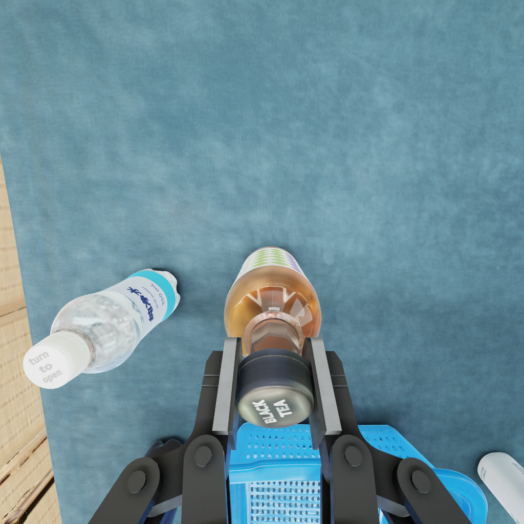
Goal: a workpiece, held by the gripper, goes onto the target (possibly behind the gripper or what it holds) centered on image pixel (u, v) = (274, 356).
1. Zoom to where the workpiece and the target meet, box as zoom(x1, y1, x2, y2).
zoom(190, 300, 310, 420)
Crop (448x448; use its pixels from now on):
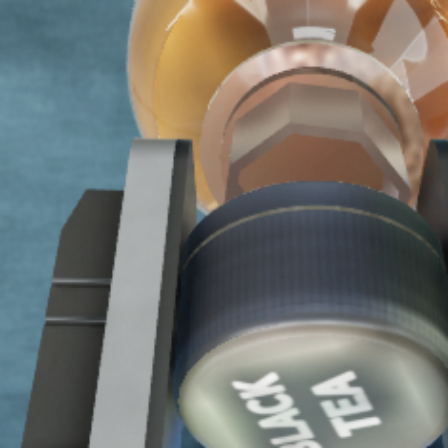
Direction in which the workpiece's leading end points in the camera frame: [0.00, -0.53, 0.85]
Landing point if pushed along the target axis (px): (309, 210)
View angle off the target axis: 29°
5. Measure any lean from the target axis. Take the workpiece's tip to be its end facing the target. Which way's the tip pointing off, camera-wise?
Toward the camera.
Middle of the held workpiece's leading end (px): (312, 267)
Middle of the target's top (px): (314, 212)
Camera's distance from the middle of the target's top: 13.4 cm
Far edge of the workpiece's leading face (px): (315, 344)
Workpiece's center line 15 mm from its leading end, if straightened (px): (315, 353)
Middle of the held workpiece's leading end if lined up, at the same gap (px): (317, 268)
